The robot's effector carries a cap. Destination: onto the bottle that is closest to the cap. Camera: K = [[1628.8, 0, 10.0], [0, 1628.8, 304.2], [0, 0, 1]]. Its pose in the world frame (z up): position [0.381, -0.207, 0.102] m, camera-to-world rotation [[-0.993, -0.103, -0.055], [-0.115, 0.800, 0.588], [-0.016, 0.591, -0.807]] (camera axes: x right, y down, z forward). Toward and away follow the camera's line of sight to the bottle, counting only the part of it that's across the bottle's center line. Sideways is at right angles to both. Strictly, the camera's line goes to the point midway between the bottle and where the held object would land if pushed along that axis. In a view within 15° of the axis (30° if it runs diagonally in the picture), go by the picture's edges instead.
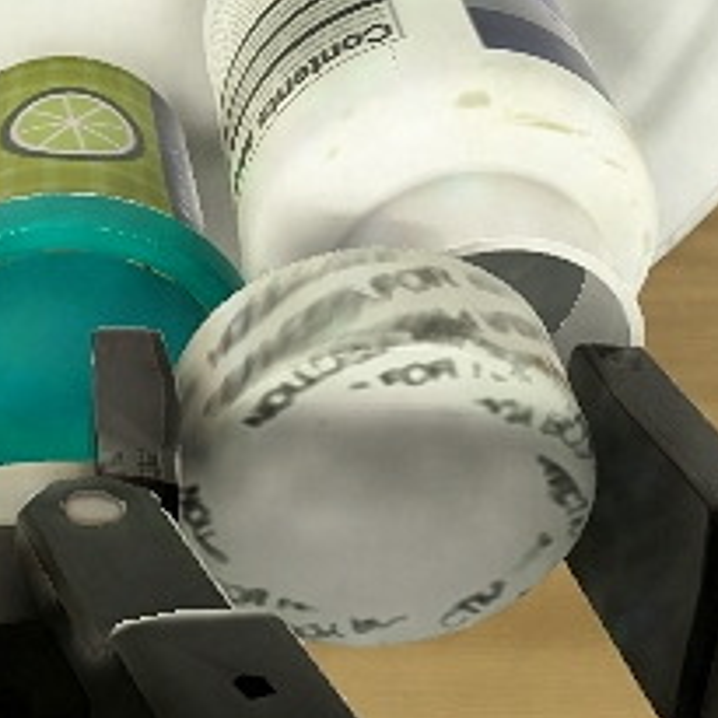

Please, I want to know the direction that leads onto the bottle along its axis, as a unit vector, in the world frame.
[0.00, 0.00, -1.00]
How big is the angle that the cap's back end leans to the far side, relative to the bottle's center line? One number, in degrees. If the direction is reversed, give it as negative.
0
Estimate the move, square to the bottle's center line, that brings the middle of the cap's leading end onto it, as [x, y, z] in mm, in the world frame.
[-13.0, -3.5, 0.0]
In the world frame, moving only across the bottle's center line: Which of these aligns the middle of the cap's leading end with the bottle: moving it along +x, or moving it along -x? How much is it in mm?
-x, 13.0 mm
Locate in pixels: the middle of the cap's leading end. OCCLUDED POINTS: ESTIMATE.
(359, 395)
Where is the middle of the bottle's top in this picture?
(488, 365)
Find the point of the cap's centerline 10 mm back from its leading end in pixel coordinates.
(374, 460)
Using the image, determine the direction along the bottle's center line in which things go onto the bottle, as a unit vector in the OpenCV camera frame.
[0.02, -0.59, 0.81]
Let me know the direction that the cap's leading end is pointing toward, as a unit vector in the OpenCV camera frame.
[0.03, -0.59, 0.81]
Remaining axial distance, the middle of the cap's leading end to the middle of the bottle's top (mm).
2.6 mm
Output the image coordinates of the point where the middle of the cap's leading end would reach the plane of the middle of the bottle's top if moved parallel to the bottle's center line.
(355, 378)
